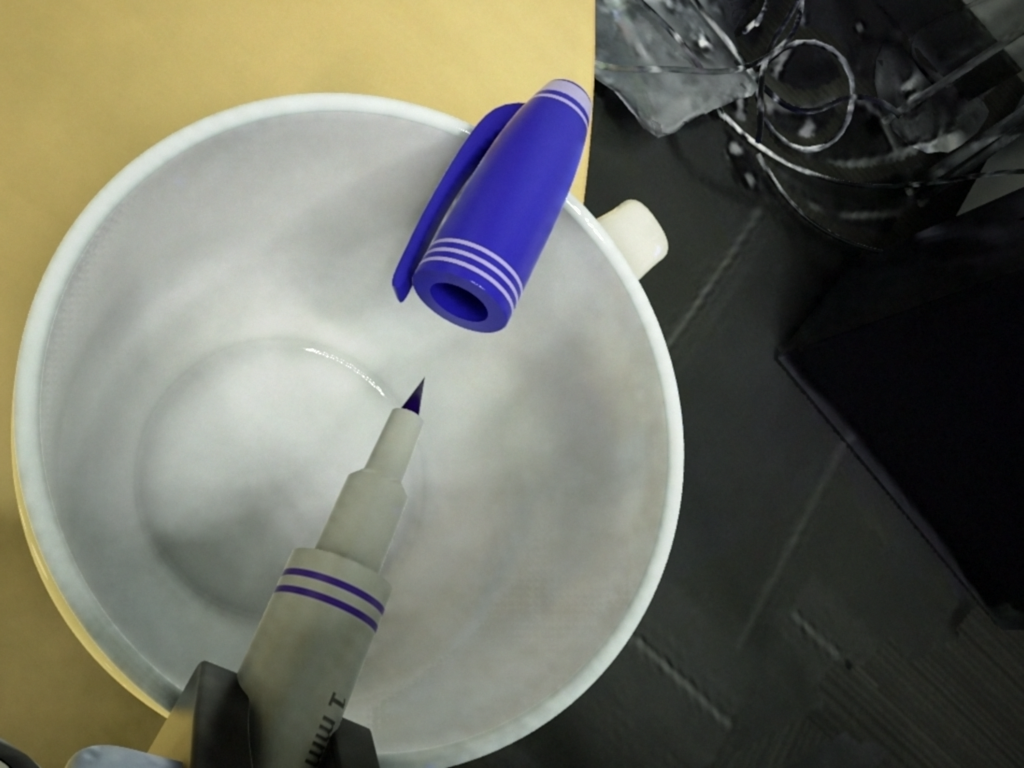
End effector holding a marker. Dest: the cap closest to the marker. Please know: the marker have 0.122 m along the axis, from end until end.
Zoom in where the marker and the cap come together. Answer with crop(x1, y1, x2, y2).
crop(210, 230, 540, 560)
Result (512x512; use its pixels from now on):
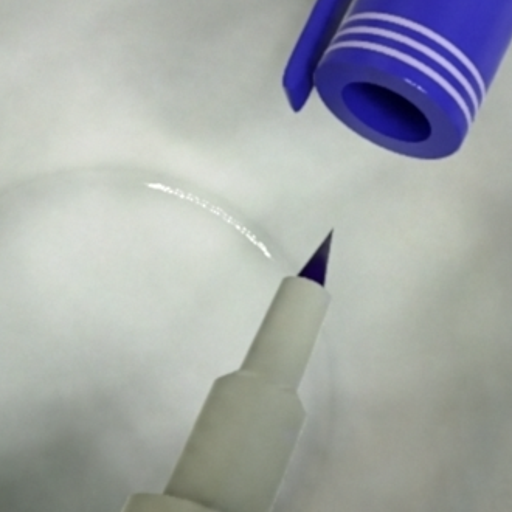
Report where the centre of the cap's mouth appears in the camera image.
x=386, y=112
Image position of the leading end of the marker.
x=333, y=227
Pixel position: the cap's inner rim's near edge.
x=396, y=92
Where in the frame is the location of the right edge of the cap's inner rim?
x=430, y=136
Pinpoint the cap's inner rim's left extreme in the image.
x=342, y=88
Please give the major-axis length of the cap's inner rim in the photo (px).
99 px
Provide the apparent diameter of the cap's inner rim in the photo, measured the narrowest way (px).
43 px
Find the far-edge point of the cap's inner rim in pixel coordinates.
x=376, y=131
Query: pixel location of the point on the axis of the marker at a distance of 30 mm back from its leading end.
x=225, y=483
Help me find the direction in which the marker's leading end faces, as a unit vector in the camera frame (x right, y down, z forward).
[0.31, -0.83, 0.47]
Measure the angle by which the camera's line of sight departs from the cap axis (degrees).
63.9°
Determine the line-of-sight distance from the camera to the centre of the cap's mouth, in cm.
17.0 cm
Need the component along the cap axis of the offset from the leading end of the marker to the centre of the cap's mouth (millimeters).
16 mm
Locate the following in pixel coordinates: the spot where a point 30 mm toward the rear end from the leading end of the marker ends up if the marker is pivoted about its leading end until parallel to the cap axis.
x=200, y=479
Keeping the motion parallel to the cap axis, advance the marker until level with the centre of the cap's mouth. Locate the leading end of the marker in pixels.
x=395, y=110
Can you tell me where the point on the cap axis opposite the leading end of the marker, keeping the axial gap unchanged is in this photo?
x=324, y=228
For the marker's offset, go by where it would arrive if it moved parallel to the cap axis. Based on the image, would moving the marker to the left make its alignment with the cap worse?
No
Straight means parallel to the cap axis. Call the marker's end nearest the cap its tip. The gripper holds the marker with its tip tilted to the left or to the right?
The tip is tilted to the left.
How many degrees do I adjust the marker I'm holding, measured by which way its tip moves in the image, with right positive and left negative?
4.4°
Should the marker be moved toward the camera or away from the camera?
away from the camera
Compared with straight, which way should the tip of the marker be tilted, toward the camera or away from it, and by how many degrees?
Toward the camera, 5.1°
